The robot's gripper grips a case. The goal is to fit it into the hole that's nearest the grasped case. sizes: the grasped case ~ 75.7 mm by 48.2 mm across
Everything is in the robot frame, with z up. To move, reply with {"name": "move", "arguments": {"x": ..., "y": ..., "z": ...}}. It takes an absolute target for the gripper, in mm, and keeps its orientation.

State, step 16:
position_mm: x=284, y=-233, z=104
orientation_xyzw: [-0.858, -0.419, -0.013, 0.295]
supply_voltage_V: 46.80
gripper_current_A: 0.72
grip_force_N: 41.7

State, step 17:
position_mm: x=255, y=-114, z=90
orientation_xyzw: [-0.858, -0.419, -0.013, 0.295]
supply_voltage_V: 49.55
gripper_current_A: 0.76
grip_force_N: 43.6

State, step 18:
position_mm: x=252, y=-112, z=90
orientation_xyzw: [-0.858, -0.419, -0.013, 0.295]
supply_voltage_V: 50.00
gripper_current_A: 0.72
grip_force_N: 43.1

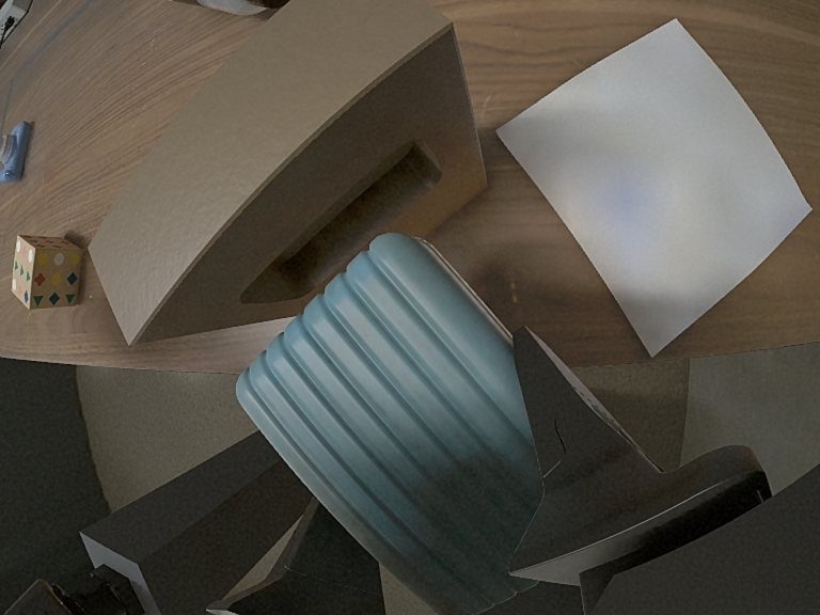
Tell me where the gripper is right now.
x=252, y=-112, z=90
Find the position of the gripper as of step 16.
x=284, y=-233, z=104
